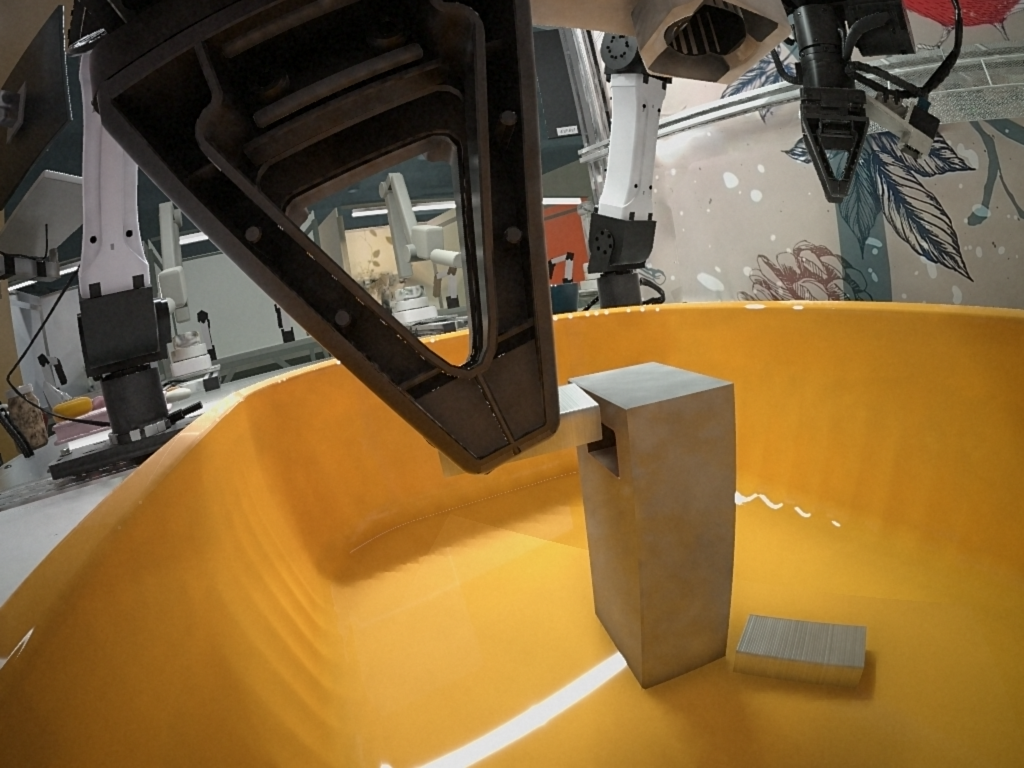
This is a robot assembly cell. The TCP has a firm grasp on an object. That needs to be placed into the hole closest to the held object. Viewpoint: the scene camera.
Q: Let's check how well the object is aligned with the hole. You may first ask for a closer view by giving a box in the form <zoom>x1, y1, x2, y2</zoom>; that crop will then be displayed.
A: <zoom>500, 310, 740, 550</zoom>
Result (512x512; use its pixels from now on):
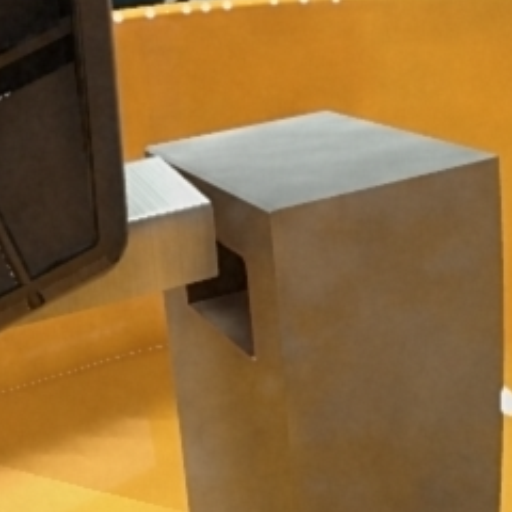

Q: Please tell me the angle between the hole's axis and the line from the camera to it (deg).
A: 71°

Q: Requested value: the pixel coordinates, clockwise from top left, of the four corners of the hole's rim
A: [177, 215], [245, 258], [255, 361], [188, 304]

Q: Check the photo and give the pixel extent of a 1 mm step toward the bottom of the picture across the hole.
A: 12.1

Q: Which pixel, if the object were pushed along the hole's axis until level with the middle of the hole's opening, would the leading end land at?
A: [199, 208]

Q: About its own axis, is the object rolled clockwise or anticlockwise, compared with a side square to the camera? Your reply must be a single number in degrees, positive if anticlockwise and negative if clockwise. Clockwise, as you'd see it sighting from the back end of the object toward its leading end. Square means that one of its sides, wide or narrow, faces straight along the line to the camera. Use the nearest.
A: -25

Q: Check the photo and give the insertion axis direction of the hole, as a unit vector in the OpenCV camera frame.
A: [0.97, -0.19, 0.17]

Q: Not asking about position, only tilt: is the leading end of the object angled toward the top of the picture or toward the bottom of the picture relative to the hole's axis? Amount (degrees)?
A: Up, 1°

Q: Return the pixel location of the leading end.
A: [185, 211]

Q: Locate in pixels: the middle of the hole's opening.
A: [214, 283]

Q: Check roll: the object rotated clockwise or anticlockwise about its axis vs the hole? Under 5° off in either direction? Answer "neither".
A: Clockwise

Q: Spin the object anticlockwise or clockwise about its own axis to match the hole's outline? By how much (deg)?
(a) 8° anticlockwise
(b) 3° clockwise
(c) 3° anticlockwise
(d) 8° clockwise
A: a
